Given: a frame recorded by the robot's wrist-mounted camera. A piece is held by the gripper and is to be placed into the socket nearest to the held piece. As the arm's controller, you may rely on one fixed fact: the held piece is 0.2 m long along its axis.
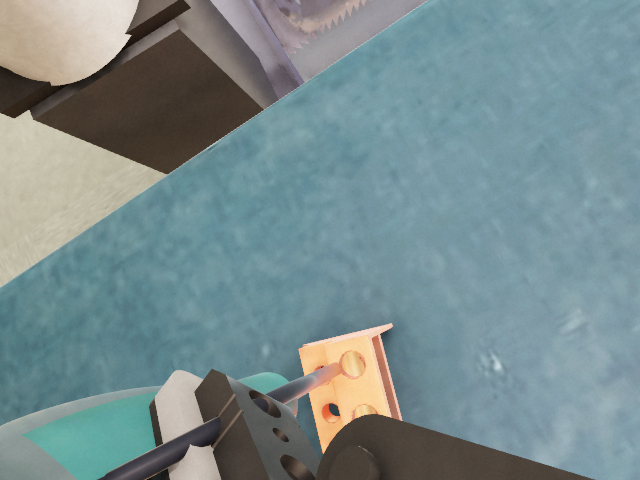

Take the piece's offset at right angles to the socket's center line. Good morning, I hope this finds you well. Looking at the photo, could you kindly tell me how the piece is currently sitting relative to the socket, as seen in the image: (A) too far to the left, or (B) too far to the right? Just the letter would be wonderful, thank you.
A
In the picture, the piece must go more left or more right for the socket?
More right
